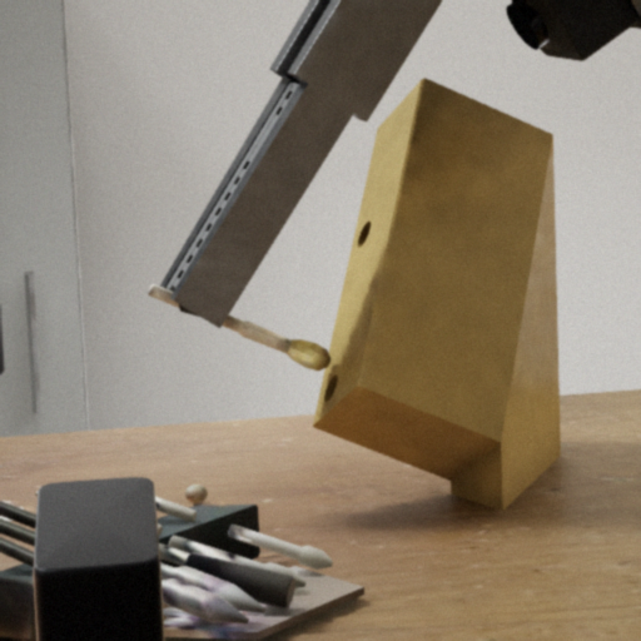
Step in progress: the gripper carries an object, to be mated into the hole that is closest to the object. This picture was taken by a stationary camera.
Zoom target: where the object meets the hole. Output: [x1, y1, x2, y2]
[210, 290, 380, 460]
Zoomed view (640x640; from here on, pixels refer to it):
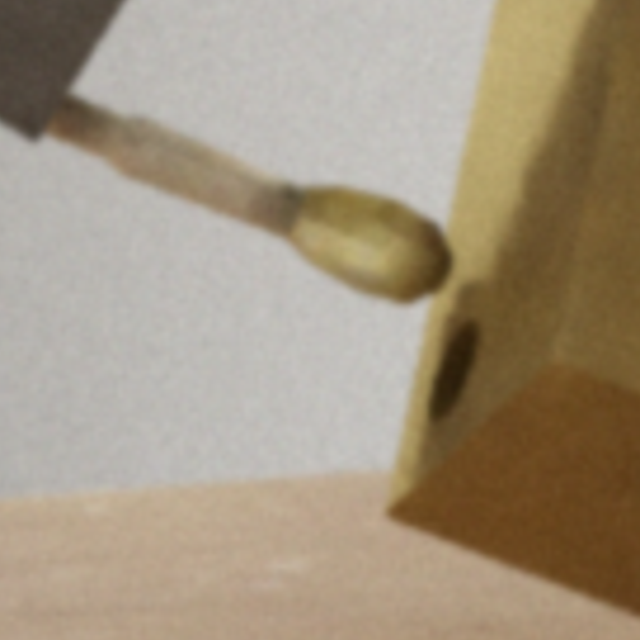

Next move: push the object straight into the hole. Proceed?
Not yet. Tilt the object's tail end 5° farther from the camera, pivoting on its leading end. Shift the object 5.1 mm down in the image and 4.5 mm closer to the camera. Then guide it straight in.
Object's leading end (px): x=444, y=273
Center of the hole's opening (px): x=453, y=370
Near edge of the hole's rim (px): x=468, y=377
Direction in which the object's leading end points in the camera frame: [0.86, 0.36, 0.35]
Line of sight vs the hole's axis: 74°
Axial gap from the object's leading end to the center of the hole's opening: 1.4 mm
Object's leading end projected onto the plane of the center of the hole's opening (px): x=465, y=282
